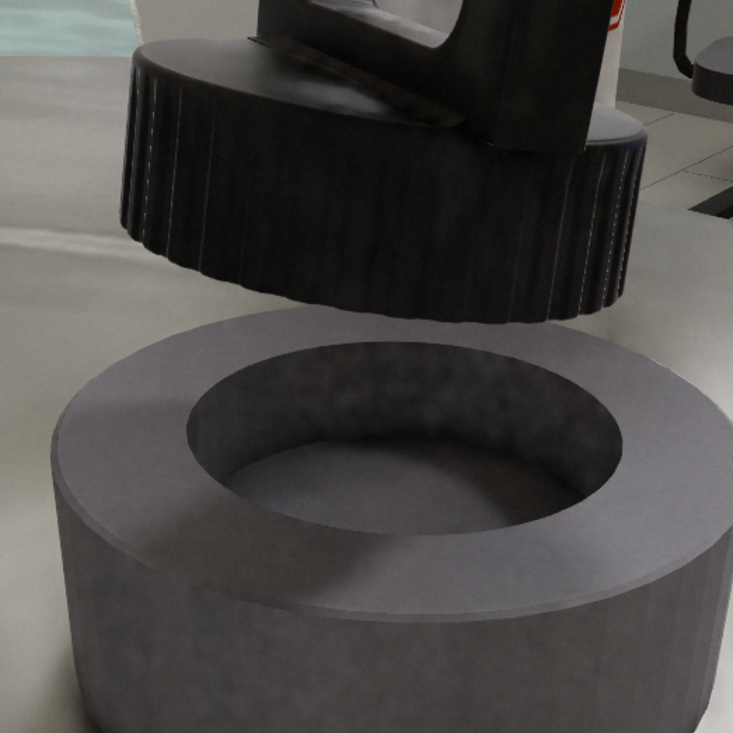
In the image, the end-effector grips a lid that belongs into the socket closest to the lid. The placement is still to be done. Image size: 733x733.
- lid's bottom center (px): [376, 249]
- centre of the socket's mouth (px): [406, 425]
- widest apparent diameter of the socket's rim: 437 px
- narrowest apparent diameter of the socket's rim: 192 px
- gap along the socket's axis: 35 mm
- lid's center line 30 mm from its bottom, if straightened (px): [381, 21]
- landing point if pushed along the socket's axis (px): [372, 473]
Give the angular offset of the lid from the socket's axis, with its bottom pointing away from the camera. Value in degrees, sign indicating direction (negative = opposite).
-6
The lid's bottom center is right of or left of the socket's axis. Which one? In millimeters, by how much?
left, 5 mm
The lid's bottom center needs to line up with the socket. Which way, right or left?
right
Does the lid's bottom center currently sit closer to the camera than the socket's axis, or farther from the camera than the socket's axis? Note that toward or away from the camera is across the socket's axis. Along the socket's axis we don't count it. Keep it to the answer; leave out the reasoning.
closer
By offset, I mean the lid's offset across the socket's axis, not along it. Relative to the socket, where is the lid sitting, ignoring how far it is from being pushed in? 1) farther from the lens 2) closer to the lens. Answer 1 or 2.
2
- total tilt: 8 degrees
